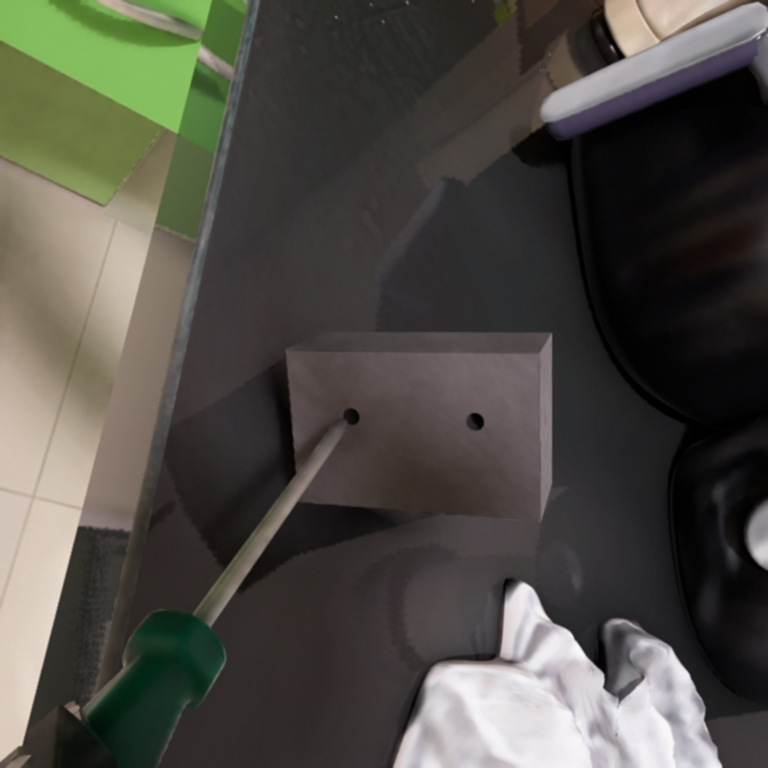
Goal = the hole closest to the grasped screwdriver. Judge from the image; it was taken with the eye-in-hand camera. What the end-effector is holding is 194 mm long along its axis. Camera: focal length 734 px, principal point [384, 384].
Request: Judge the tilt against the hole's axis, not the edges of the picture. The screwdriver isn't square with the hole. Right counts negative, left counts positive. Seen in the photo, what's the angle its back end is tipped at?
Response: -3°
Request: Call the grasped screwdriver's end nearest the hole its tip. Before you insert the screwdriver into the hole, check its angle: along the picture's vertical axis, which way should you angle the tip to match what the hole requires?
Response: Down
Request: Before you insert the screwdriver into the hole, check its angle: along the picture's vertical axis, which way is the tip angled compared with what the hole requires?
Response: Up
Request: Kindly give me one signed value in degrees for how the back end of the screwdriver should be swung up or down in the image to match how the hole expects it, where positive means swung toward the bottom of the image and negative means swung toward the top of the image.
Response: -10°
